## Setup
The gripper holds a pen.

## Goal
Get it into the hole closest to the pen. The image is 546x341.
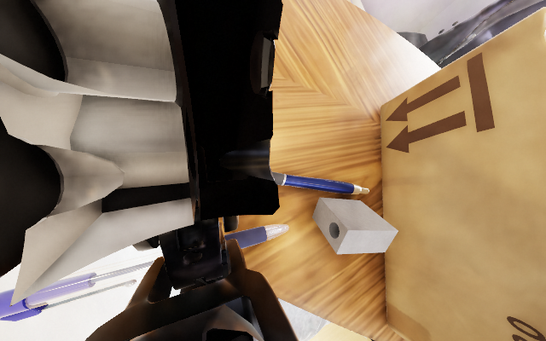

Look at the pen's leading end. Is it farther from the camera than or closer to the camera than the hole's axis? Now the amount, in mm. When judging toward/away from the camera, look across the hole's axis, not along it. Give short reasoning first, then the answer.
Leading end at (287, 227), hole at (334, 230)
Gap along the axis ≈ 31.5 mm
Pushed straight in, it lands at (325, 227)
Its miss has a component of 8.1 px farther from the camera
Scale that way ≈ 0.84 px/mm
Offset = 8.1 / 0.84 = 9.6 mm
Answer: farther, 9.6 mm

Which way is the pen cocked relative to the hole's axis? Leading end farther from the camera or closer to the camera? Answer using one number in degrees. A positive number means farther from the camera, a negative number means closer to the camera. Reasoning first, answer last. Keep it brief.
If it were straight, the pen would be seen about 67° from end-on
It's seen about 66° from end-on
Its back end leans 67 - 66 = 1° closer to the camera, so its leading end points farther from the camera
Answer: 1

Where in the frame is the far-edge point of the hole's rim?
(329, 230)

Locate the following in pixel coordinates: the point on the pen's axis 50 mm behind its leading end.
(212, 247)

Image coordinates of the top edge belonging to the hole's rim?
(333, 221)

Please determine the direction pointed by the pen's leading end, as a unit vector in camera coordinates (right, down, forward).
[0.92, -0.10, 0.38]

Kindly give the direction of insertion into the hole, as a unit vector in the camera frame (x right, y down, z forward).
[0.95, 0.11, 0.28]
